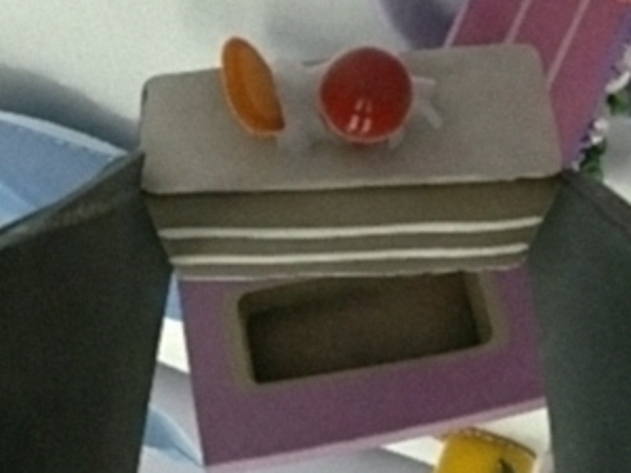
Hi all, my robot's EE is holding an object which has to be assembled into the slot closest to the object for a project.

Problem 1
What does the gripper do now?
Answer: Swing the object's rear end 3° towards the camera, pivoting on its leading end. Twist it 8° counterclockwise, as seen from its rear end. Move the object 4.9 mm right and 1.6 mm away from the camera. Then push it straight in.
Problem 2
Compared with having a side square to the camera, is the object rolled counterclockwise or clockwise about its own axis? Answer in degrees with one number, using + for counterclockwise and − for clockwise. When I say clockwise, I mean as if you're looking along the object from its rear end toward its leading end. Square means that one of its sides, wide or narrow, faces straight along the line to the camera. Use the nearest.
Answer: 6
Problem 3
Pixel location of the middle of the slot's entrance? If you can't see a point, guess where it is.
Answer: (364, 318)
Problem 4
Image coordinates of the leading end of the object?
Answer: (343, 216)
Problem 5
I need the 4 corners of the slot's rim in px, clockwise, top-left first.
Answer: (233, 290), (470, 245), (496, 342), (250, 391)
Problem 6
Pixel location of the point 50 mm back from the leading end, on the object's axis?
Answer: (350, 57)
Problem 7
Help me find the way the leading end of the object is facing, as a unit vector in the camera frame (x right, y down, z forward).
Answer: [-0.01, 0.51, 0.86]
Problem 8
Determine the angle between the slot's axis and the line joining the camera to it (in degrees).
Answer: 16°
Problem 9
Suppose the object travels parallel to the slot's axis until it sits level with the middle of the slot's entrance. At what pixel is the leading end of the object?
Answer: (345, 323)
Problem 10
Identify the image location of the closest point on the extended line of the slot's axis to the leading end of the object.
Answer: (369, 209)
